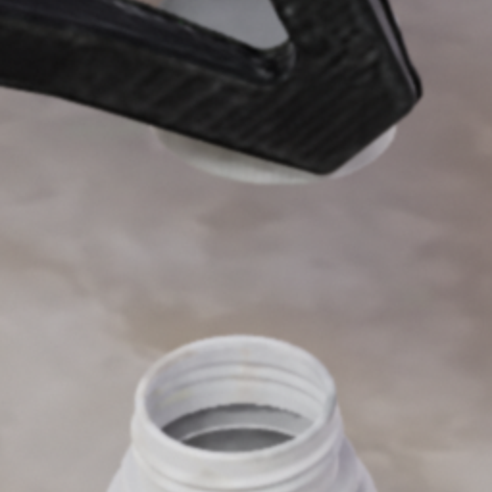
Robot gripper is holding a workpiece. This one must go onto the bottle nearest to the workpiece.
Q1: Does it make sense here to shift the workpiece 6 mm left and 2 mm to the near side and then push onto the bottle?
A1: No. Swing the workpiece's top 4 degrees left and 2 degrees to the near side, pivoting on its leading end. Then make that move, and guide it straight on.
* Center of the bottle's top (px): [235, 394]
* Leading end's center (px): [272, 118]
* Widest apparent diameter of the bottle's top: 200 px
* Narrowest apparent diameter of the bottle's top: 123 px
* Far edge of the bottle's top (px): [233, 333]
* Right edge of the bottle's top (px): [337, 390]
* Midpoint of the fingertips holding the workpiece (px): [357, 54]
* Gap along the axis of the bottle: 39 mm
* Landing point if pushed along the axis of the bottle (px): [282, 383]
